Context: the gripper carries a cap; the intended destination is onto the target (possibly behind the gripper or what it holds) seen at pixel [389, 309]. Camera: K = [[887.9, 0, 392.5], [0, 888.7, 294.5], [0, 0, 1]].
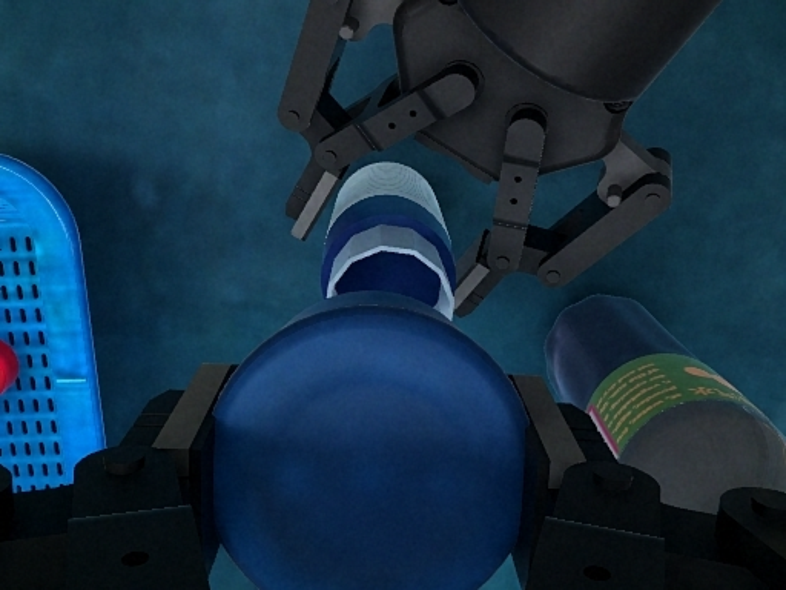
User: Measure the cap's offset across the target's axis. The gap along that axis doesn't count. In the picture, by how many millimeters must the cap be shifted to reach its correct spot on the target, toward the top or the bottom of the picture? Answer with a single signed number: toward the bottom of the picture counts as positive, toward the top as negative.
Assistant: +10.0 mm

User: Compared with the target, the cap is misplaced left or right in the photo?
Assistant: Left

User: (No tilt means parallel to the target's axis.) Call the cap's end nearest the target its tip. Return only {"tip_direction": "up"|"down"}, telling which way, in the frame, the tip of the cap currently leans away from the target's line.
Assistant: {"tip_direction": "down"}

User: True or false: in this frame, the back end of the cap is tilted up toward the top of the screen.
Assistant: True
